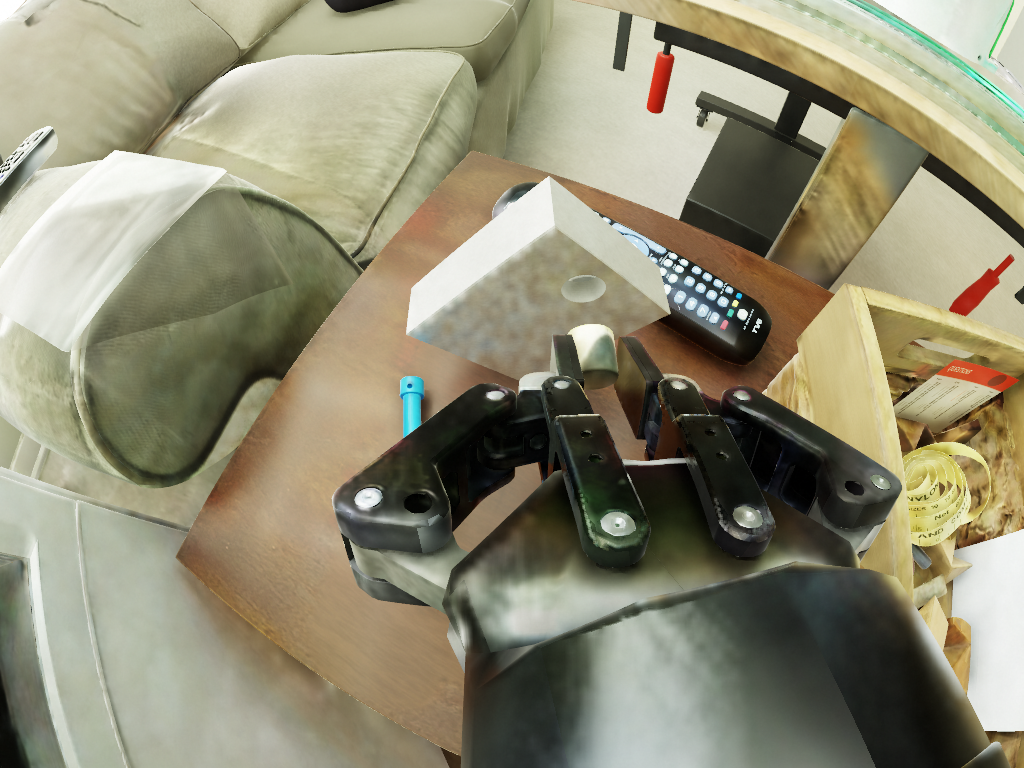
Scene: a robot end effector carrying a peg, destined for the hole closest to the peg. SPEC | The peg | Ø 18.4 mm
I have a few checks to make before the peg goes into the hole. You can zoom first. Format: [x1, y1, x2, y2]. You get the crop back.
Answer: [460, 190, 690, 420]
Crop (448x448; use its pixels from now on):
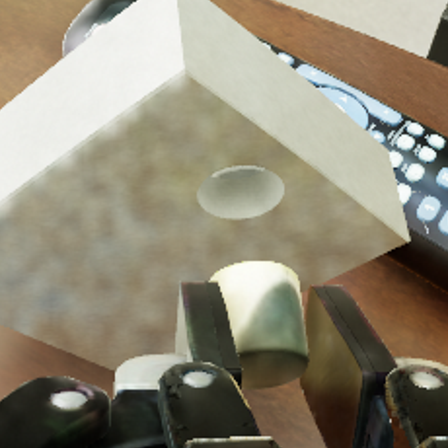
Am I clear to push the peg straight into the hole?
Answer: No. Move the peg 6.7 mm away from the camera. Then slide it straight in.
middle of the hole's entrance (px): [240, 193]
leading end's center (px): [252, 282]
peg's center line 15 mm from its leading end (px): [259, 349]
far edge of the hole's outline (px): [244, 218]
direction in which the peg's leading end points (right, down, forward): [-0.02, -0.91, 0.42]
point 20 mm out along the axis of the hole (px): [250, 269]
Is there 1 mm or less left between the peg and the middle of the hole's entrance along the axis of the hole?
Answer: no
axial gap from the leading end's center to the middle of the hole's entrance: 27.3 mm
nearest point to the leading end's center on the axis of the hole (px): [253, 299]
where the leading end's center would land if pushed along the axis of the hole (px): [238, 174]
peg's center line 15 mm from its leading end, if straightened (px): [259, 349]
